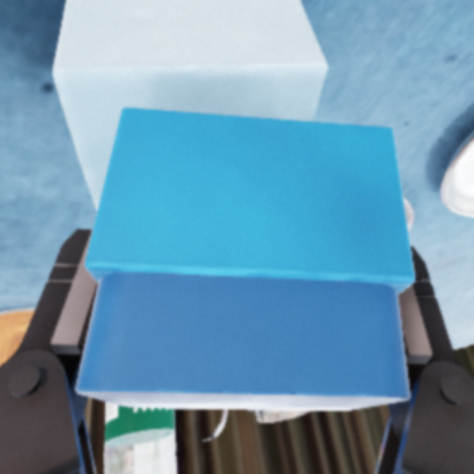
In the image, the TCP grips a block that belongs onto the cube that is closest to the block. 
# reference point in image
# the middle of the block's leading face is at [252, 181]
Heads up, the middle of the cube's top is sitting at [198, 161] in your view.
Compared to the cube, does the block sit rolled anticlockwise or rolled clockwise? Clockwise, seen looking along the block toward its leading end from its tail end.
anticlockwise

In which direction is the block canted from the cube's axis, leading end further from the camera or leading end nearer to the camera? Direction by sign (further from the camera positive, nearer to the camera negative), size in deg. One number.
-7

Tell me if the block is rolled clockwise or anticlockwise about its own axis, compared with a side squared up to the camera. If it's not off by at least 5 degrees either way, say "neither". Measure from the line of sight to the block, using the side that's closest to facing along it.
neither

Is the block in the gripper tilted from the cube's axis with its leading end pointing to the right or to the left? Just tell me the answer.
right

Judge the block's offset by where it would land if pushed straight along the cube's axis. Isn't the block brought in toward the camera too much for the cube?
Yes

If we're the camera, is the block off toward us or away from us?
toward us

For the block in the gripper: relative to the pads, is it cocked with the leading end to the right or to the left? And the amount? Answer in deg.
0 degrees

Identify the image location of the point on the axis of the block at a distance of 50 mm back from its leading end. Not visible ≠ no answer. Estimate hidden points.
[243, 376]

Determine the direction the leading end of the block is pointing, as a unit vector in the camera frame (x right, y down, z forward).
[0.01, -0.85, 0.53]

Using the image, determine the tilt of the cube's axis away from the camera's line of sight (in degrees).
51 degrees

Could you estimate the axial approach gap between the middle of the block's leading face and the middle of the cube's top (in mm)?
11.7 mm

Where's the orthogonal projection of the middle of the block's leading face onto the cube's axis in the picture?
[202, 193]

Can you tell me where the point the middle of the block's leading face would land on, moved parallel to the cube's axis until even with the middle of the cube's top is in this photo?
[246, 150]

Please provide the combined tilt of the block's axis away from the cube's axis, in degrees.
14 degrees
